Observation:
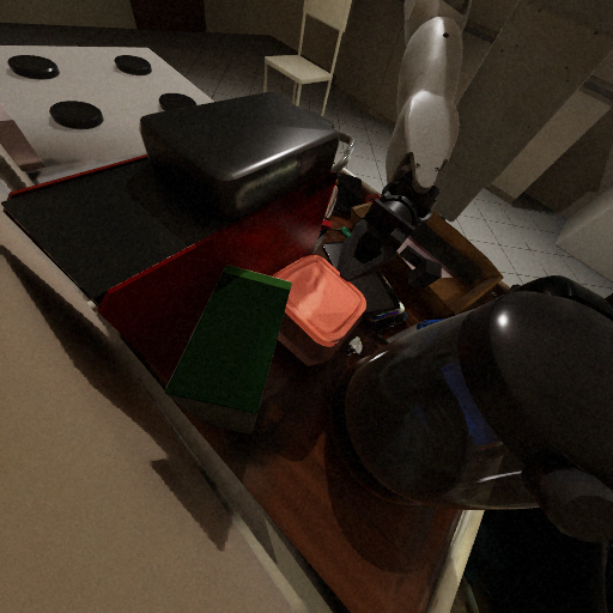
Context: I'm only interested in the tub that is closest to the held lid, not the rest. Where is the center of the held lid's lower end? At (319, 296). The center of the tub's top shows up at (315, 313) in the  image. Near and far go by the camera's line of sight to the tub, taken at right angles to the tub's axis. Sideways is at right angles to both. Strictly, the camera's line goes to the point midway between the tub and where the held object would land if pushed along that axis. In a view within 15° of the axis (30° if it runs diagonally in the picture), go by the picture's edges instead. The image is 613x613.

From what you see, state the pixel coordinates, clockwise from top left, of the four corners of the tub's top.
(258, 313), (311, 269), (367, 314), (322, 369)

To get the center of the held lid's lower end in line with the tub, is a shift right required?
Yes

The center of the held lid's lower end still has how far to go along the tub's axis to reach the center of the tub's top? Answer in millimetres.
Can't tell exactly at this size: probably 0 to 30 mm. A closer look would settle it.

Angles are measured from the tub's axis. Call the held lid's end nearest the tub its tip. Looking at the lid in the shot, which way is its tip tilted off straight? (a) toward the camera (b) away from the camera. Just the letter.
a

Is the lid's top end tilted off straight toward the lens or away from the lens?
Away from the lens, 10 degrees.

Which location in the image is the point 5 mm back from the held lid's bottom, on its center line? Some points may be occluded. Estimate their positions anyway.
(321, 294)

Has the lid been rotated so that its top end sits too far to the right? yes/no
yes

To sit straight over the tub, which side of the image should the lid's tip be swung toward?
Right

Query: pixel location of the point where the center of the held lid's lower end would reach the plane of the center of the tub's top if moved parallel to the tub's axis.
(315, 304)

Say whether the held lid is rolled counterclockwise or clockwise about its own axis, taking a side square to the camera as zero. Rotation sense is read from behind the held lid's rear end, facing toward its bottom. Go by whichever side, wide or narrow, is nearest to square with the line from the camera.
Clockwise

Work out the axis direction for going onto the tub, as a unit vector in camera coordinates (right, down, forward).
[-0.21, 0.51, 0.83]

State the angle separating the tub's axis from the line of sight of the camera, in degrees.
33°

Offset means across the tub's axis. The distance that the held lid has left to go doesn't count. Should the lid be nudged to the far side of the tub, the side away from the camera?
No

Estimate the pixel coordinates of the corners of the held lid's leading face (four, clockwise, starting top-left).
(258, 285), (312, 253), (368, 305), (328, 355)
